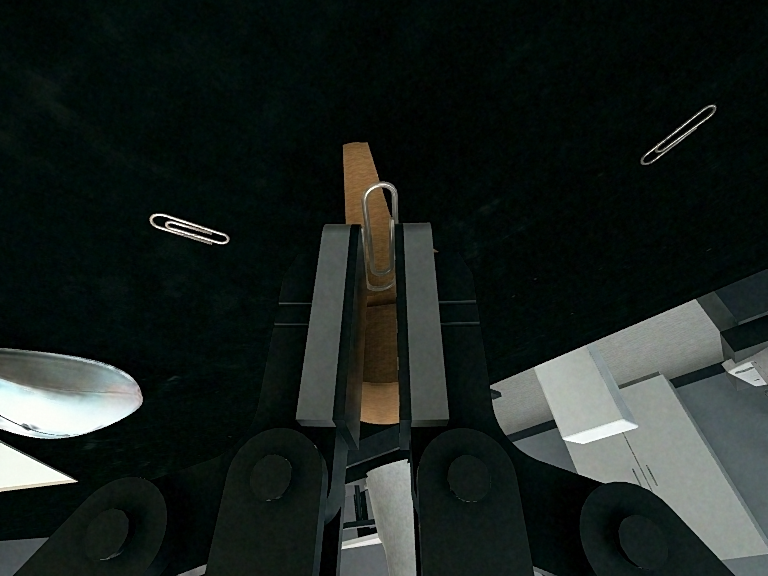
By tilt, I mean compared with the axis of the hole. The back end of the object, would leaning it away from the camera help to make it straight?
No
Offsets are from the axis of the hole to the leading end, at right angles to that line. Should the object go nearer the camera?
No
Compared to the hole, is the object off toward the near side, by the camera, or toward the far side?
Toward the near side, 3 mm.
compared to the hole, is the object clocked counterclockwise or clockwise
counterclockwise
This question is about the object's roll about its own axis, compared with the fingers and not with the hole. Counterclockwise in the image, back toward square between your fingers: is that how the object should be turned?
No
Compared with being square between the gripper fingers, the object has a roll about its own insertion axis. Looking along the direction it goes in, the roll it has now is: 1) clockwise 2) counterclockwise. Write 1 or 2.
2
